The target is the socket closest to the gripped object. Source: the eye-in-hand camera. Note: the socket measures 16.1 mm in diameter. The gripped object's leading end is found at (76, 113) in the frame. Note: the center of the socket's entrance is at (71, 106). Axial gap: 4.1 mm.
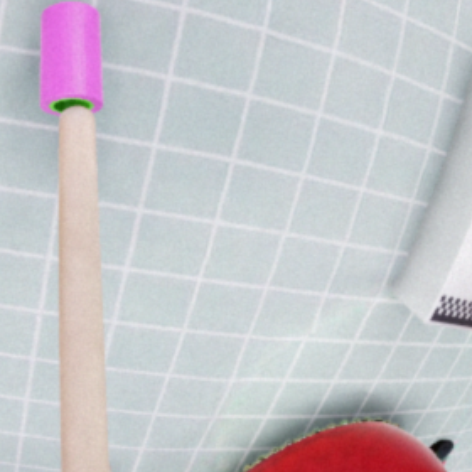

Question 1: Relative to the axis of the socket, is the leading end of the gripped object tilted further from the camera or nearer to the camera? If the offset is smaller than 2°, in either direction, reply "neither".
further
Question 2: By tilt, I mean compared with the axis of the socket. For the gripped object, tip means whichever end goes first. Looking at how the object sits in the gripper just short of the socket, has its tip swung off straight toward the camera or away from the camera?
Its tip has swung 20° away from the camera.
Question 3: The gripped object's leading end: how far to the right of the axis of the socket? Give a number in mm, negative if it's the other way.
2.2
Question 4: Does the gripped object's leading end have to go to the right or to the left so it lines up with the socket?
left
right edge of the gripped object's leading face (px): (92, 113)
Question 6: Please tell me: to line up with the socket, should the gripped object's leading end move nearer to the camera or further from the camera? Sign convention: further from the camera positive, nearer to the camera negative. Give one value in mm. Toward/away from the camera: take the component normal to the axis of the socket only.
1.7
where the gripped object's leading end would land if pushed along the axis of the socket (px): (76, 104)
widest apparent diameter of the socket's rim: 37 px
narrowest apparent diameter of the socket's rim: 13 px
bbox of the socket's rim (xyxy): [53, 99, 90, 112]
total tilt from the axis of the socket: 20°
